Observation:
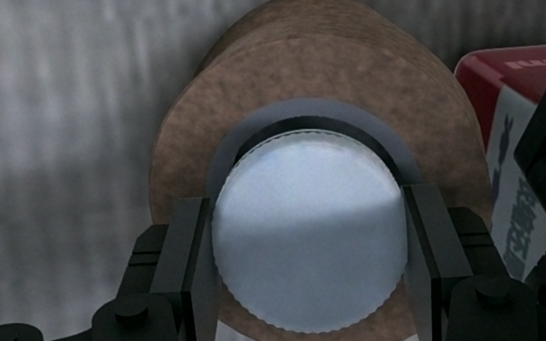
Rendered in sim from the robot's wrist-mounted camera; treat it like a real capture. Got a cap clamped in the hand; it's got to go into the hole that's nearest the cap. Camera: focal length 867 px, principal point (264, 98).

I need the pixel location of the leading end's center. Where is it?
(310, 221)
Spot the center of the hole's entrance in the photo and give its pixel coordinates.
(313, 204)
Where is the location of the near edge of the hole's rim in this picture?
(341, 120)
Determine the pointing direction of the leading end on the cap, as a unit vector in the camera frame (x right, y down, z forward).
[0.05, -0.12, 0.99]
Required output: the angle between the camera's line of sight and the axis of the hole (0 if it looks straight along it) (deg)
24
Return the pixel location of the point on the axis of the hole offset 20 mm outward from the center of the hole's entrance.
(300, 244)
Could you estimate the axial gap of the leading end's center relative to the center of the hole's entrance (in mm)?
9.0
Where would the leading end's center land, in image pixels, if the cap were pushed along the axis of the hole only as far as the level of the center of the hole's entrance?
(316, 204)
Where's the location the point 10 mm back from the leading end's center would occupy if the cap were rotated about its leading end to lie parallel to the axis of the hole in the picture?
(303, 242)
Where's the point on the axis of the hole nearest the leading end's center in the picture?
(308, 221)
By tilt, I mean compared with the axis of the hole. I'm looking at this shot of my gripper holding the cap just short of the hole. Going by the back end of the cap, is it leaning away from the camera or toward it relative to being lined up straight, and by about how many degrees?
Toward the camera, 11°
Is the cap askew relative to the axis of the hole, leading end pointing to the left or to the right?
Left
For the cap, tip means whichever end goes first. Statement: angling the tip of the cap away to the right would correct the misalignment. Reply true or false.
true
